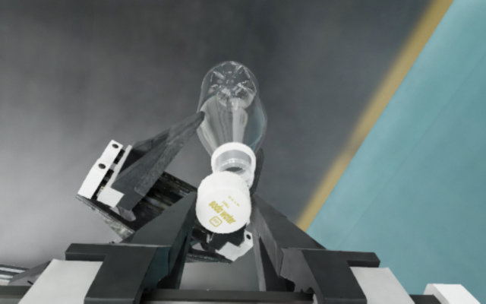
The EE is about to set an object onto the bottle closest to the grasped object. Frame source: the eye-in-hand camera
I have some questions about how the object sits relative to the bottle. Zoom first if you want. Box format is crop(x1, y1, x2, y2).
crop(160, 140, 280, 260)
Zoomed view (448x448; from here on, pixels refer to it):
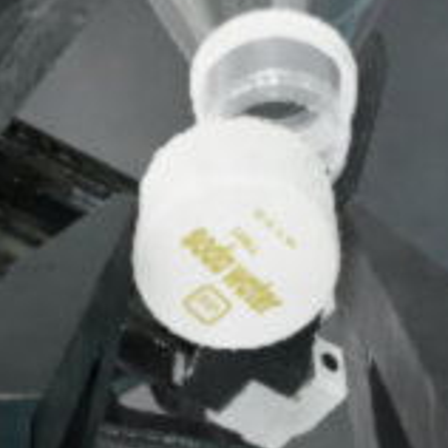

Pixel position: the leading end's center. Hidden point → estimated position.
[237, 201]

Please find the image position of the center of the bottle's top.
[277, 152]

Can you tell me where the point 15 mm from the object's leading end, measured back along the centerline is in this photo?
[237, 255]

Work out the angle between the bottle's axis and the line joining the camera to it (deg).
37.7°

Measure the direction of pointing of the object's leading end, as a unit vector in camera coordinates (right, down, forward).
[-0.07, -0.38, 0.92]

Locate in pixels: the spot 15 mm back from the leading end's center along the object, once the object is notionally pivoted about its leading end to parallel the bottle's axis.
[236, 268]

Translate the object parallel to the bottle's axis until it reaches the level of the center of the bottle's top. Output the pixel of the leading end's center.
[237, 137]

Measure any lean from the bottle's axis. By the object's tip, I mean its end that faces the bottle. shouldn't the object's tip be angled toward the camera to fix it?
yes

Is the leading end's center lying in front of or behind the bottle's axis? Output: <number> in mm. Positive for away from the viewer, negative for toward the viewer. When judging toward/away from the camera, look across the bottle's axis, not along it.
-3.4

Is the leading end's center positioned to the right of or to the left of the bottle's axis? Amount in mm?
Left, 6.8 mm
